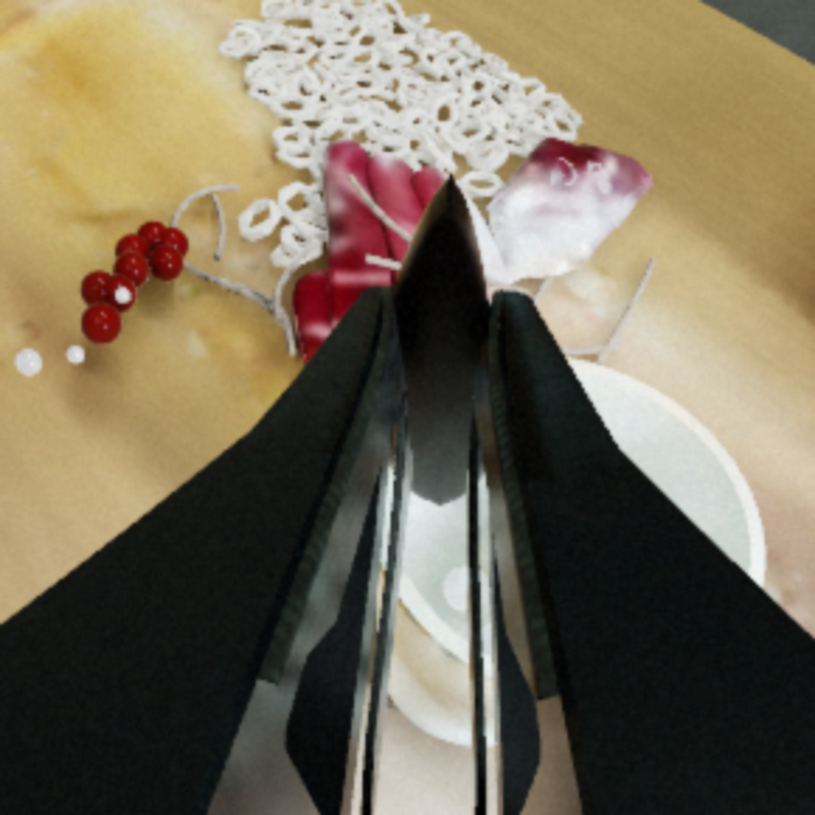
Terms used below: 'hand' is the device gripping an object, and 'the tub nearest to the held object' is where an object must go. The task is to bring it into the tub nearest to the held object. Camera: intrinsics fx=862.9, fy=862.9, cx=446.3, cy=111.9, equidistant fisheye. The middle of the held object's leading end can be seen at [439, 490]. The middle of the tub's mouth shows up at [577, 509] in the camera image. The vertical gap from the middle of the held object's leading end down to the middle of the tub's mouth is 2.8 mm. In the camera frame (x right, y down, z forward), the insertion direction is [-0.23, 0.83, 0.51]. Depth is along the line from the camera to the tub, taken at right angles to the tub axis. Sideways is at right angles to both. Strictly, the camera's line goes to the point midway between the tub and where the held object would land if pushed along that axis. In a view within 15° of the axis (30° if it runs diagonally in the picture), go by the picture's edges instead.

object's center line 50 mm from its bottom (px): [438, 334]
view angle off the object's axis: 22 degrees
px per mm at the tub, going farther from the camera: 4.4
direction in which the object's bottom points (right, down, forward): [-0.01, 0.73, 0.69]
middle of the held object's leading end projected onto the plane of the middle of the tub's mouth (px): [435, 498]

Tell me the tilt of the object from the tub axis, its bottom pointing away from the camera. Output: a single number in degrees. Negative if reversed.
+16

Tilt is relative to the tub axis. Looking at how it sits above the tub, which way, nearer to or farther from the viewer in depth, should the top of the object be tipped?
Away from the viewer

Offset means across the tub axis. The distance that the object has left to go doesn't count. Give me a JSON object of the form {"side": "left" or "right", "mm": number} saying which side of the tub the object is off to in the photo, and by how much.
{"side": "left", "mm": 22.4}

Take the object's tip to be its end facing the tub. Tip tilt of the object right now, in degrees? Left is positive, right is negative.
-6°

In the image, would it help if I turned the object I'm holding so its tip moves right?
No

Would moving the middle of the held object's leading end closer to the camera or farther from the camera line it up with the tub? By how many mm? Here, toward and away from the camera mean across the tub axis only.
farther, 11.8 mm

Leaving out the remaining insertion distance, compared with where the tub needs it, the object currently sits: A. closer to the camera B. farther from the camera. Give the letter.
A
